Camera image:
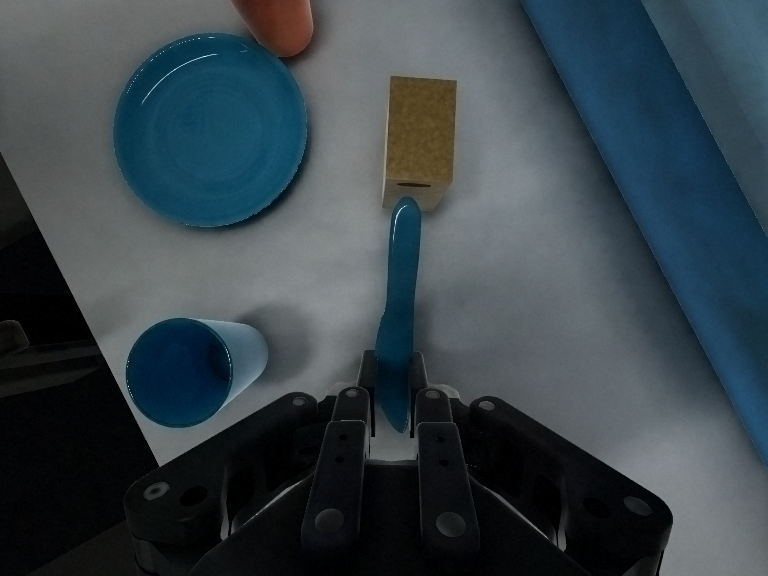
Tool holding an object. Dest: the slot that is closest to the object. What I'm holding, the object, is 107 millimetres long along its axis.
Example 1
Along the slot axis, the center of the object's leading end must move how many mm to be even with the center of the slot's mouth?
4 mm

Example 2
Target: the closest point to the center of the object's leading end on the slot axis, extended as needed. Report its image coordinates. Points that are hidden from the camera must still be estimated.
[413, 193]

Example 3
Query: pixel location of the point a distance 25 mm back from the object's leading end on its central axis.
[404, 256]

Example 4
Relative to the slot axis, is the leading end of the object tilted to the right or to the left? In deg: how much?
1 deg right

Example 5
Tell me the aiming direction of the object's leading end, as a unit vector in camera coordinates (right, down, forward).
[0.05, -0.99, -0.16]

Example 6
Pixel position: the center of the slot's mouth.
[414, 185]

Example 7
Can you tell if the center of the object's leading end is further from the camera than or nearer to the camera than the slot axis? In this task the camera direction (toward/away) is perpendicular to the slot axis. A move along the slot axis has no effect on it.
further

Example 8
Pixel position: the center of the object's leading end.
[407, 196]

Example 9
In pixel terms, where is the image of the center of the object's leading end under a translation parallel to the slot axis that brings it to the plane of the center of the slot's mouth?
[408, 188]

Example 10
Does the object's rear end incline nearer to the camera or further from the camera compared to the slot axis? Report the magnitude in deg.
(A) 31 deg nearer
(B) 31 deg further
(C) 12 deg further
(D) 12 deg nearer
C

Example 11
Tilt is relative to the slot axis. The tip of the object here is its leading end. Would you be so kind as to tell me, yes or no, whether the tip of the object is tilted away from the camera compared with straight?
No

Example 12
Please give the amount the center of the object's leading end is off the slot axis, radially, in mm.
5
